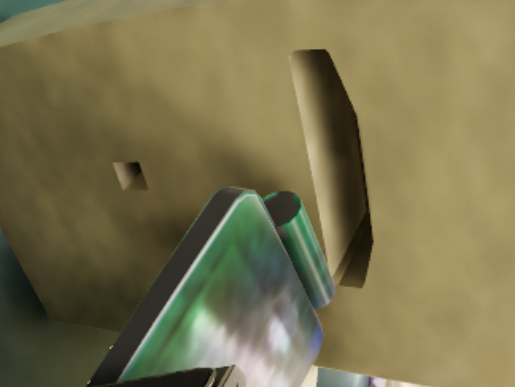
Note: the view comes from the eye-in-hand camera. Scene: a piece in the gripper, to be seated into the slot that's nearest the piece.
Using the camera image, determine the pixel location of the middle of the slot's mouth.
(339, 180)

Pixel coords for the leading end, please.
(308, 236)

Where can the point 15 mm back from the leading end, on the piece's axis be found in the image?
(272, 297)

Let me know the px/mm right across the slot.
5.4

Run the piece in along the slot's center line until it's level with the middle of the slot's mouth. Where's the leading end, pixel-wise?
(314, 225)

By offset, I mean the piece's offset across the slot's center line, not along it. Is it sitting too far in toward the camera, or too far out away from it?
Too far out away from it

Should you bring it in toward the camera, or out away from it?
In toward the camera

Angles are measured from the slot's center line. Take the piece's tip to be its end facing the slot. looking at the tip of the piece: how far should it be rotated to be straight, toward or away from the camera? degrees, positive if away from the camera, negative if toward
+18.4°

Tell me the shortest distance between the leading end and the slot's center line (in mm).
13
